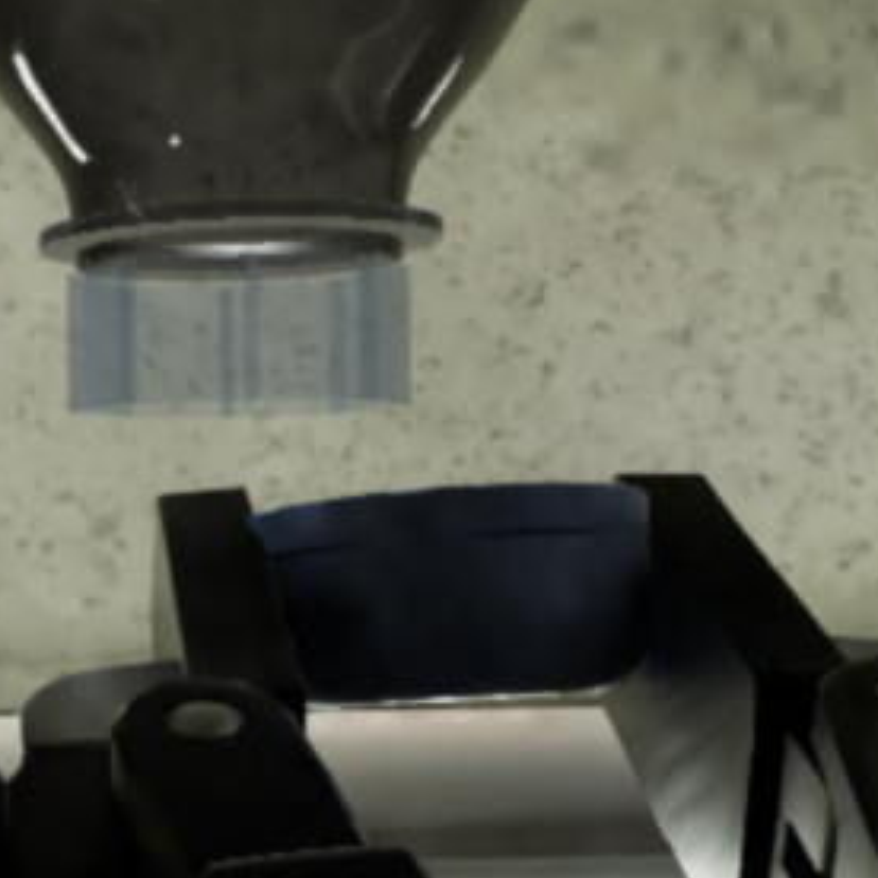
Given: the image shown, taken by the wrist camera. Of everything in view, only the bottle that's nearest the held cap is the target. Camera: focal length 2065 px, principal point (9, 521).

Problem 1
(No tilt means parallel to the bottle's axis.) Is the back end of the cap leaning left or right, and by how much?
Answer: Right, 3.8°
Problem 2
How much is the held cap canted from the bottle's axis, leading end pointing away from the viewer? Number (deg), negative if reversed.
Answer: +5.3
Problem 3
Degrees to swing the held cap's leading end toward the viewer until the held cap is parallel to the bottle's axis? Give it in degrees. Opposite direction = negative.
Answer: +5.3
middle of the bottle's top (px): (239, 410)
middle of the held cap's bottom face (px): (435, 508)
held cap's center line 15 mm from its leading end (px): (451, 697)
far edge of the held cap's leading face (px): (428, 527)
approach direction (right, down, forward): [-0.01, -1.00, 0.00]
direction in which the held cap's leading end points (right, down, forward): [-0.06, -0.99, 0.11]
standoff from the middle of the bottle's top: 7.9 mm
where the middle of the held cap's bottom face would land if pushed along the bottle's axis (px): (434, 408)
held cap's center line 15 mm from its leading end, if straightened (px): (437, 697)
